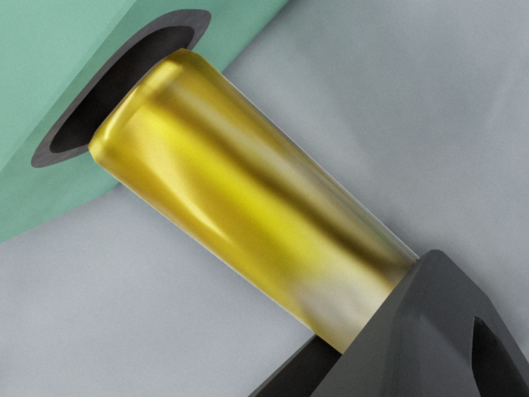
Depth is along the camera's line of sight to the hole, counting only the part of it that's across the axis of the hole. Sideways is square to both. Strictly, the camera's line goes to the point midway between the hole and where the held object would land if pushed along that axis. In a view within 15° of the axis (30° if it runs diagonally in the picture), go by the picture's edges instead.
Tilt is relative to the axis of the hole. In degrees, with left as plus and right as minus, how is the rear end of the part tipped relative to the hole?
-7°
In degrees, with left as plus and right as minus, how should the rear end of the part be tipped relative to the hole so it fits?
+7°
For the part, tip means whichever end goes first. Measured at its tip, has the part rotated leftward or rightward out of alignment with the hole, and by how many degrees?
Leftward, 7°
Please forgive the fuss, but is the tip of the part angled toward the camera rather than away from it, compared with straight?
Yes
